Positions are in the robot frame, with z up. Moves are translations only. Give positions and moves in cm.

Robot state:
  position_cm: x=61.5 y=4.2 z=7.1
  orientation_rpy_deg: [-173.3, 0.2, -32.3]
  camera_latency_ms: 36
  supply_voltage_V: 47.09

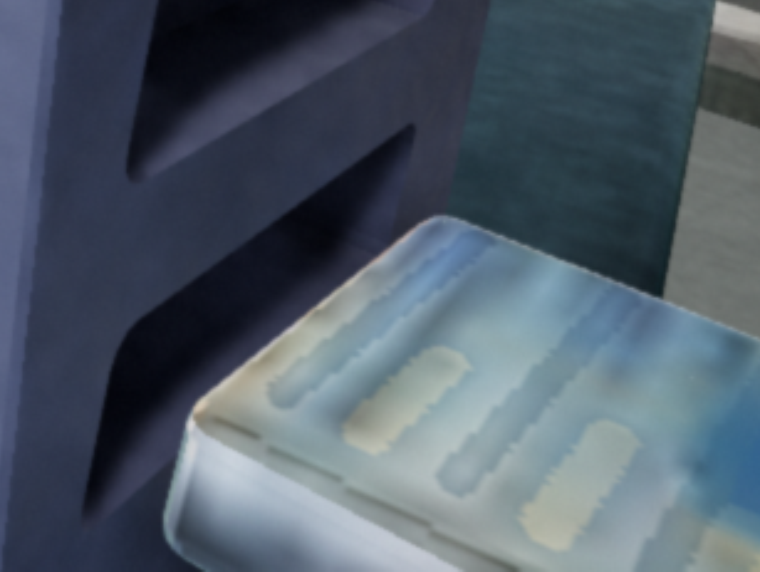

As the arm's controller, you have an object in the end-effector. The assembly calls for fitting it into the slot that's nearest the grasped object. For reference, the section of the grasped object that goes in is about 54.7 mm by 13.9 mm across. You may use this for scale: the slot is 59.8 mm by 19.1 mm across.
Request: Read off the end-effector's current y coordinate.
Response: 4.2 cm
